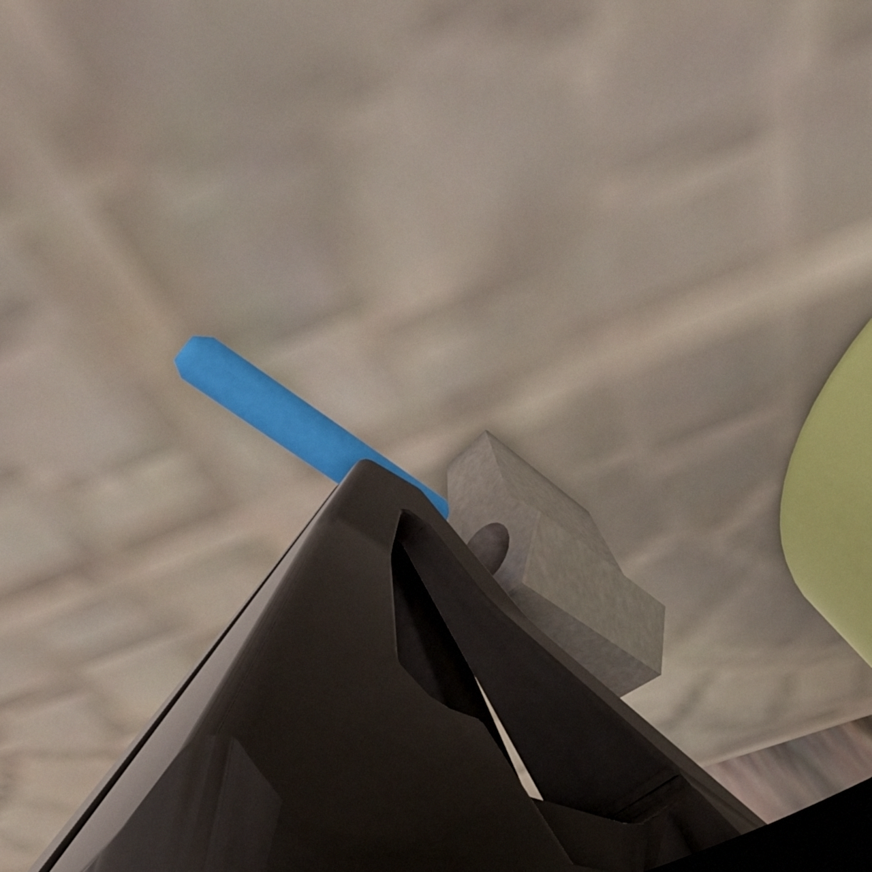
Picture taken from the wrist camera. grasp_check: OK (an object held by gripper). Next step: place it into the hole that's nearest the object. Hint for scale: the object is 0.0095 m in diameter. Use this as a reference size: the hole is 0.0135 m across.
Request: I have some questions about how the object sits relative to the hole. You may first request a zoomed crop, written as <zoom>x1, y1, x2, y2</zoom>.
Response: <zoom>250, 370, 520, 640</zoom>
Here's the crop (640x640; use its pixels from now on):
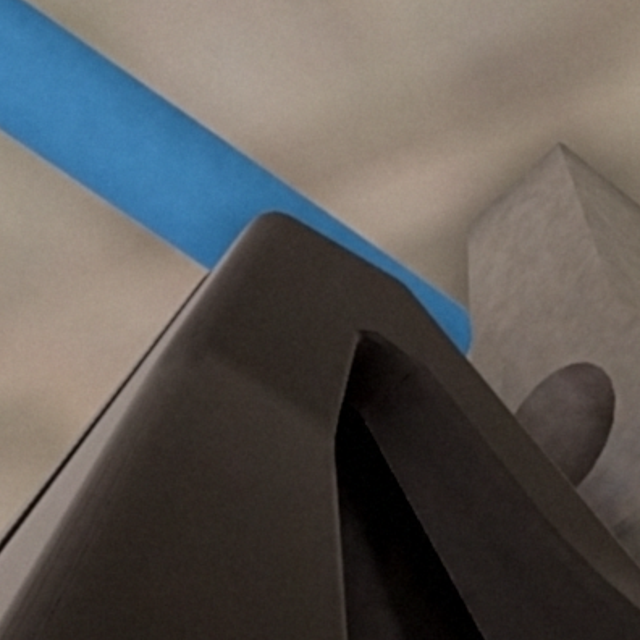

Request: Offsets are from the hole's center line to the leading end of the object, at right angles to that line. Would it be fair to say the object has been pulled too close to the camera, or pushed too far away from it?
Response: pushed

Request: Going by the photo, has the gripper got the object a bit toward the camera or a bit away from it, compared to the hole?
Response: A bit away from the camera, 8 mm.

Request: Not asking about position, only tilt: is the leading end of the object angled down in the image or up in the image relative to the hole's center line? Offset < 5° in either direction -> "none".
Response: none

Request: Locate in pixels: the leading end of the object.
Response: [439, 358]

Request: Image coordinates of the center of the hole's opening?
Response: [554, 434]

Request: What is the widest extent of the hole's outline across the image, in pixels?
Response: 165 px

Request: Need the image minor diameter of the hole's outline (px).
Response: 94 px

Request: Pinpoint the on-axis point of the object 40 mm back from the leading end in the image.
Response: [44, 87]

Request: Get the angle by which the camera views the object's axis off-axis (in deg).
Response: 62°

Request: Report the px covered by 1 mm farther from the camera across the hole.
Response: 7.0

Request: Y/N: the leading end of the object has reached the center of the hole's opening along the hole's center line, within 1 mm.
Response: No

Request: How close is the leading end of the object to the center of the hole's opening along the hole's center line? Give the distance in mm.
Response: 8 mm

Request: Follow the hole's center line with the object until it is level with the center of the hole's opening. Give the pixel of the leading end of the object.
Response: [508, 404]
